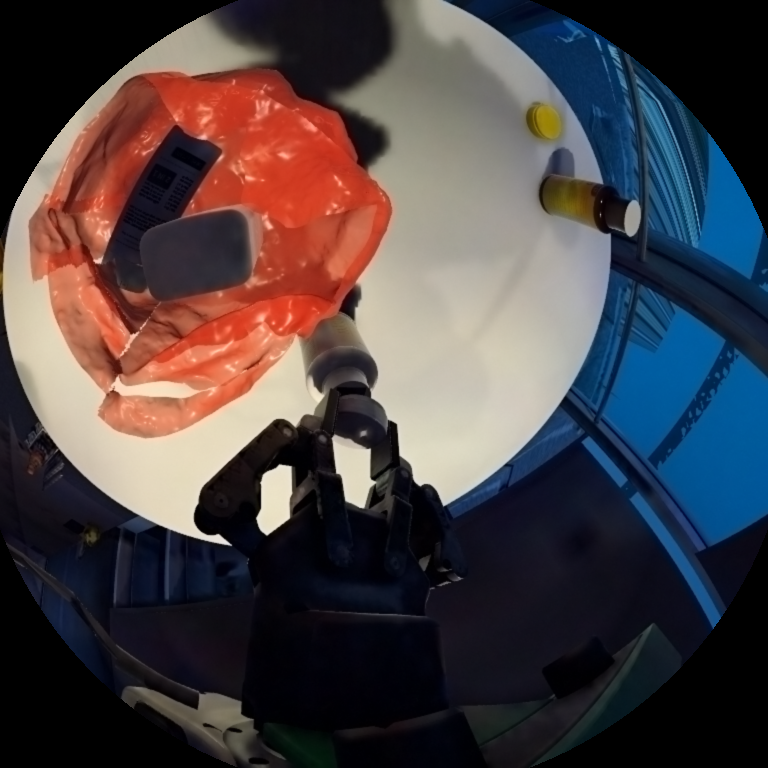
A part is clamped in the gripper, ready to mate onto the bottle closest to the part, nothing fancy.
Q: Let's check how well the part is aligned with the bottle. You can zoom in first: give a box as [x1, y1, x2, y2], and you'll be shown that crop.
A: [300, 340, 410, 450]
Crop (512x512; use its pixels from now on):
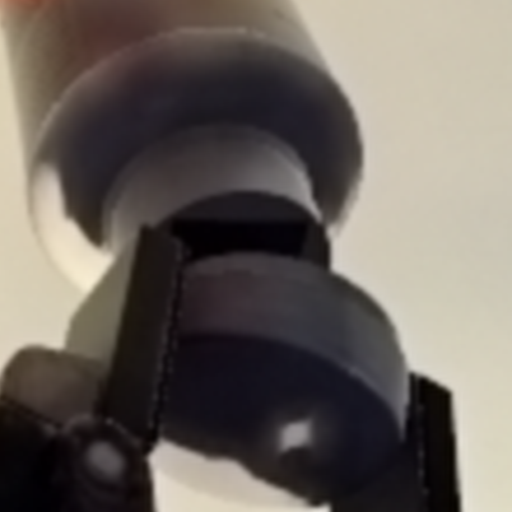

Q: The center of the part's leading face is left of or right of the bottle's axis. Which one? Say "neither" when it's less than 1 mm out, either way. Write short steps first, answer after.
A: Leading end at (272, 341), bottle at (229, 276)
Gap along the axis ≈ 14.8 mm
Pushed straight on, it lands at (248, 274)
Its miss has a component of 18.3 px right
Scale that way ≈ 6.7 px/mm
Offset = 18.3 / 6.7 = 2.7 mm
So: Right

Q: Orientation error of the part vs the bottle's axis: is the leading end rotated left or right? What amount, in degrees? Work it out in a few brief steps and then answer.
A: Leading end at (272, 341)
10 mm back along its center line: (261, 397)
If it were straight, that would be at (291, 392)
The difference has a component of 30.4 px left
At about 7.32 px/mm, that's 30.4 / 7.32 = 4.2 mm
Its back end leans asin(4.2 / 10) = 25° that way, so its leading end points right
So: Right, 25°

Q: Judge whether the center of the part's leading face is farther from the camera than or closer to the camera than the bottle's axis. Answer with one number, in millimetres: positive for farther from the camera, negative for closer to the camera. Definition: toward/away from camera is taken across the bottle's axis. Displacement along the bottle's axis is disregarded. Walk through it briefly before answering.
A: Leading end at (272, 341), bottle at (229, 276)
Gap along the axis ≈ 14.8 mm
Pushed straight on, it lands at (248, 274)
Its miss has a component of 4.4 px farther from the camera
Scale that way ≈ 4.87 px/mm
Offset = 4.4 / 4.87 = 0.9 mm
So: +0.9
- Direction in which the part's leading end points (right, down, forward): [0.10, -0.69, 0.71]
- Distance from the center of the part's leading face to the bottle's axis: 2.9 mm
